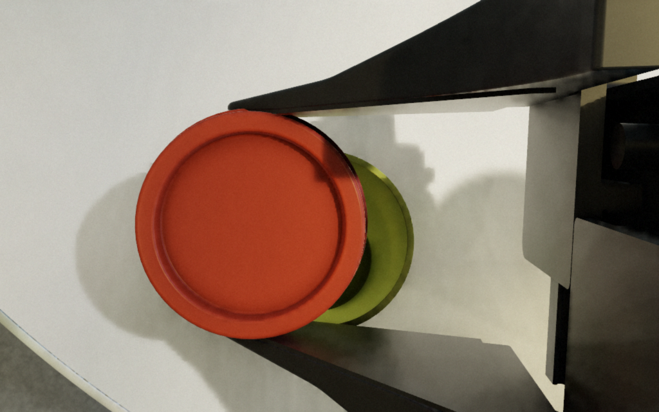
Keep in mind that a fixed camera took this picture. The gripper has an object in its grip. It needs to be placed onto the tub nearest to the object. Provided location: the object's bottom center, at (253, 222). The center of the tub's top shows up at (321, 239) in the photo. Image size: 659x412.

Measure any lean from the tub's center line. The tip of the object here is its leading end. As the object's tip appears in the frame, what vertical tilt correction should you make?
Tip tilted down
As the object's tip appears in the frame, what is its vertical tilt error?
Tip tilted up
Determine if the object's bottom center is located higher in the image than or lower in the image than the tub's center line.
Higher
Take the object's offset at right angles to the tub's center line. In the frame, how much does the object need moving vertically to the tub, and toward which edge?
0.7 mm, toward the bottom edge
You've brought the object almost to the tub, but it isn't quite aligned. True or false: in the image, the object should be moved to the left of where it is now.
False
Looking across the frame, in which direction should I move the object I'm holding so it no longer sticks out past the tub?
To the right.
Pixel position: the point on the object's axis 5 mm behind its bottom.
(251, 224)
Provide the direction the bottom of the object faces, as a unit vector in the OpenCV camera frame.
[-0.01, -0.07, 1.00]
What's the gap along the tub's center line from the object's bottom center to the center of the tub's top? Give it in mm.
Can't tell exactly from nearly end-on: about 10 to 33 mm. A side view would settle it.
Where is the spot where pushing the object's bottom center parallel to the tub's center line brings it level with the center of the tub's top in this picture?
(258, 236)
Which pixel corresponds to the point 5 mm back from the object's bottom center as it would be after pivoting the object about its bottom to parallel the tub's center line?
(251, 219)
